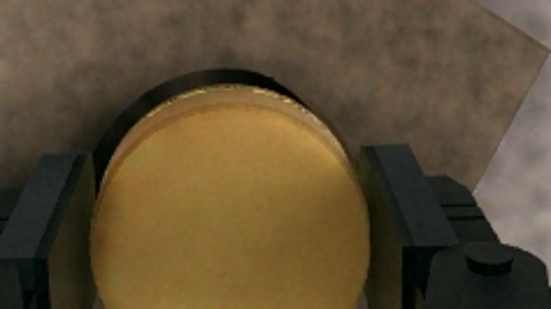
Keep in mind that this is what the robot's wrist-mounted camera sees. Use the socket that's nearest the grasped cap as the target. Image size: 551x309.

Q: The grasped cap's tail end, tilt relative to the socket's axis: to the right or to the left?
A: left

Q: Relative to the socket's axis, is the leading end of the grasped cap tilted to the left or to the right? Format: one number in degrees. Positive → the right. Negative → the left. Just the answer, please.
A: +10

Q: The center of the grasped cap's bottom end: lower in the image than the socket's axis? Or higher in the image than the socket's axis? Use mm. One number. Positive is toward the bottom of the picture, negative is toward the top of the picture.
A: -0.8

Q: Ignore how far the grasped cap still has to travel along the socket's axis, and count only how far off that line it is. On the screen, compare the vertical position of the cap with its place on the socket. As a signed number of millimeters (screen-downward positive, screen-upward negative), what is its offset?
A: -0.8 mm

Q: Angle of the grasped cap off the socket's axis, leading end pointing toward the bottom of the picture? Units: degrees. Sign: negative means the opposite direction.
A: -4

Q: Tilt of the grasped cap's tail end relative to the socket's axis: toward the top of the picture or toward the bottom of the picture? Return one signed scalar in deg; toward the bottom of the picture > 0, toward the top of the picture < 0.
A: +4
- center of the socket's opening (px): (223, 213)
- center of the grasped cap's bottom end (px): (229, 213)
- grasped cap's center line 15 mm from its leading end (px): (230, 240)
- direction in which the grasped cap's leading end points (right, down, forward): [-0.04, -0.03, 1.00]
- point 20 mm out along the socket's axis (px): (250, 240)
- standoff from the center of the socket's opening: 4.3 mm
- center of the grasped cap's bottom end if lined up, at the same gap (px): (228, 218)
